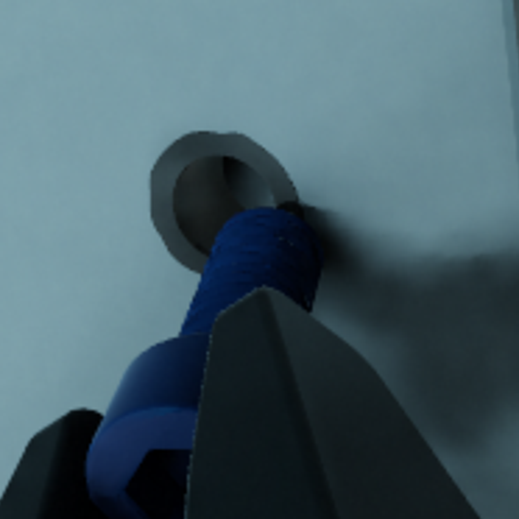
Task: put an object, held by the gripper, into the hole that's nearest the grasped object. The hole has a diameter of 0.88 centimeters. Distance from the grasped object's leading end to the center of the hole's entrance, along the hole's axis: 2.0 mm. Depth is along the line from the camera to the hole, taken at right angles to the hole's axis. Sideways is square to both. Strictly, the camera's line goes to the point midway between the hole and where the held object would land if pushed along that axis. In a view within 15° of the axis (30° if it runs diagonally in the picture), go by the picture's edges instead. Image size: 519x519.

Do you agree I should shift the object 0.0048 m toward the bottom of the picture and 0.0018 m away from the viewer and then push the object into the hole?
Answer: Not yet. That move goes the wrong way. Tilt the object's tail end 14 degrees toward the top of the picture and 2 degrees away from the viewer, pivoting on its leading end. Shift the object 0.0048 m toward the top of the picture and 0.0018 m away from the viewer. Then push it straight in.
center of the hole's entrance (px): [223, 209]
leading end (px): [270, 251]
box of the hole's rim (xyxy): [172, 154, 276, 262]
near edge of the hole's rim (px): [261, 175]
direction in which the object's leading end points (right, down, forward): [0.21, -0.48, 0.85]
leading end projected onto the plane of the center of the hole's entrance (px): [279, 242]
